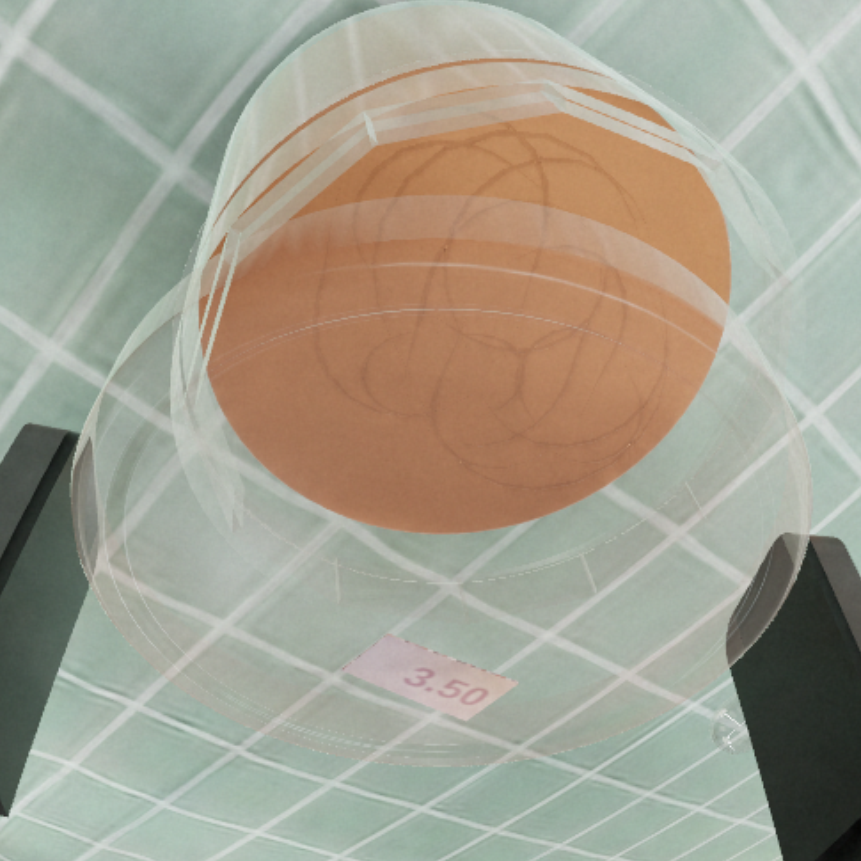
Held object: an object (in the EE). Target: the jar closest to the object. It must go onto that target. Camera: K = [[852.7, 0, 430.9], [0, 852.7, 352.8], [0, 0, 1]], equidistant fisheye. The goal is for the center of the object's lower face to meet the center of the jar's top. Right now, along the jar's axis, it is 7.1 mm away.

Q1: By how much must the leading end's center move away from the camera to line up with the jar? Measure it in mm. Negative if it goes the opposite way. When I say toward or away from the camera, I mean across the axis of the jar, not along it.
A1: -7.5
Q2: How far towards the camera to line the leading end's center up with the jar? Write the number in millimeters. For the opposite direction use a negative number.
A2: 7.5
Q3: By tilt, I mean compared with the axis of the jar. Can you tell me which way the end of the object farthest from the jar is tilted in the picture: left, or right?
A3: Left
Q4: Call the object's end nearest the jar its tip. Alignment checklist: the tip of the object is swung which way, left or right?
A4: right
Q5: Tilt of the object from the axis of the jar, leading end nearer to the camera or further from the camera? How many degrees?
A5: nearer, 0.4°
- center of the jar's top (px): (508, 414)
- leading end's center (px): (441, 524)
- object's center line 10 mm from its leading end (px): (441, 589)
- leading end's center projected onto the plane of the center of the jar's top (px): (433, 485)
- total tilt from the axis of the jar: 8.9°
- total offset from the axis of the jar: 13.3 mm
